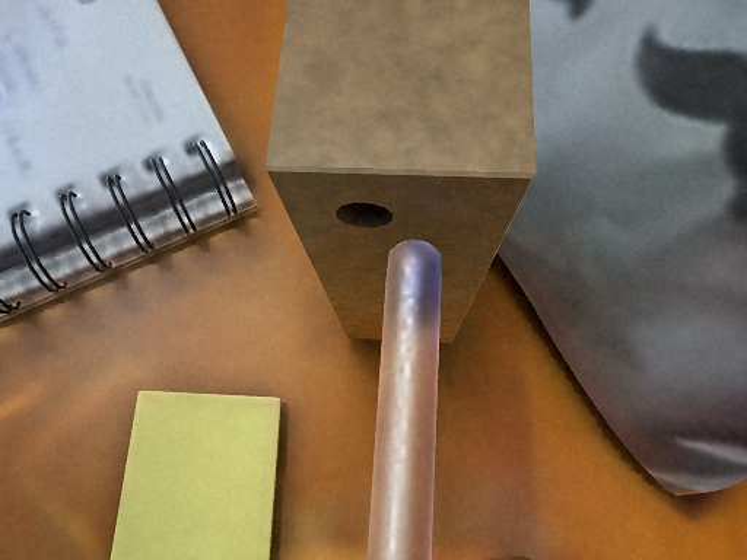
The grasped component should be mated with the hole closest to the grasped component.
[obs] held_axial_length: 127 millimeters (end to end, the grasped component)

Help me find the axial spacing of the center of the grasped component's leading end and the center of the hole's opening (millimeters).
4.1
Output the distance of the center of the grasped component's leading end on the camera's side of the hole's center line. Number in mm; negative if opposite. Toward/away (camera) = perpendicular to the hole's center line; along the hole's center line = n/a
0.2
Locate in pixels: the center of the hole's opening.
(364, 215)
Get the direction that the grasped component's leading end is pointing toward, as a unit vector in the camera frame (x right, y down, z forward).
[0.07, -0.95, 0.29]
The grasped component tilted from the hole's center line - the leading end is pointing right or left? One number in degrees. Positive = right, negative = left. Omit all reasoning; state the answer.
1
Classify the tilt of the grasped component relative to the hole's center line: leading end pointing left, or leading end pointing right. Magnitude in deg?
1° right
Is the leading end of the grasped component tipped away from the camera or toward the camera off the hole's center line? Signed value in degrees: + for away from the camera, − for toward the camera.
-1
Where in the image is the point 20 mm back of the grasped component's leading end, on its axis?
(407, 397)
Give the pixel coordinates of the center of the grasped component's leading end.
(415, 245)
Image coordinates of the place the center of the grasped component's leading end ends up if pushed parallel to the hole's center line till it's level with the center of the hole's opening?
(416, 217)
